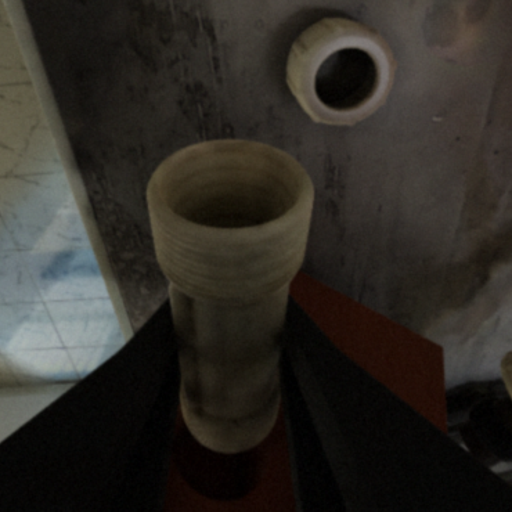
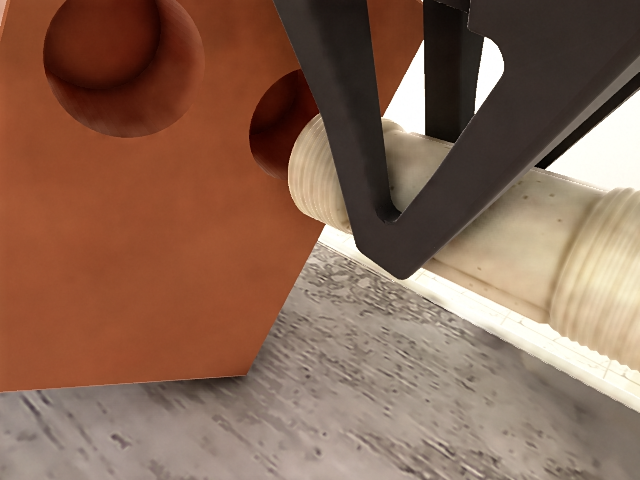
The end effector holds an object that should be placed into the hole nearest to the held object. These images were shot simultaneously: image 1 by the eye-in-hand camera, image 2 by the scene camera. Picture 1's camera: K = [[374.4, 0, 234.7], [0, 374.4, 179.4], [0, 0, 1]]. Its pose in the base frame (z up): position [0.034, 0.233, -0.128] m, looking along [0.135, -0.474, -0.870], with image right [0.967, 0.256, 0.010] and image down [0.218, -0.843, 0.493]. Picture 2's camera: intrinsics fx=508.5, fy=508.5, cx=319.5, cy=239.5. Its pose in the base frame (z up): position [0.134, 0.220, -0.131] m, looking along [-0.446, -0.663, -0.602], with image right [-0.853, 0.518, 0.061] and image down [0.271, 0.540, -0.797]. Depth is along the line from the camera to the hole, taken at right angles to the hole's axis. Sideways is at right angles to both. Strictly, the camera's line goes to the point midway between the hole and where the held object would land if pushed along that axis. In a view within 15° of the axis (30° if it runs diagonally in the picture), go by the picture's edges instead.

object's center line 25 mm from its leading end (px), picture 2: x=400, y=189
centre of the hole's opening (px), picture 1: x=221, y=436
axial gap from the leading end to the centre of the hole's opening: 13 mm
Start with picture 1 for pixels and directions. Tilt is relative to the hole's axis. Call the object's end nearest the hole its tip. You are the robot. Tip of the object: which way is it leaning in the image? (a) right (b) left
a
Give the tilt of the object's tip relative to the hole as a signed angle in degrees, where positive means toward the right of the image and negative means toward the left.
+10°
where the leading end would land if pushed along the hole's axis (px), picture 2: x=303, y=142
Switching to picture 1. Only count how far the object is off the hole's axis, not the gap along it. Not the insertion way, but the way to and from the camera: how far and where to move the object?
4 mm closer to the camera
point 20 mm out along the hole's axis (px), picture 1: x=237, y=401
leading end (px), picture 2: x=326, y=161
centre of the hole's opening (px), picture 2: x=303, y=127
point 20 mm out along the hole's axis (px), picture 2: x=342, y=157
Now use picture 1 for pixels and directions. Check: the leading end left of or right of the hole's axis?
left
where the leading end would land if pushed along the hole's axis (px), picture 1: x=221, y=420
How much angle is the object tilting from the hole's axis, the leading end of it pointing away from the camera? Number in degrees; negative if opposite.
12
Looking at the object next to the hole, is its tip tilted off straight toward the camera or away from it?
Its tip is tilted off away from the camera.
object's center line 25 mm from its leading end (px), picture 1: x=230, y=357
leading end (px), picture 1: x=230, y=398
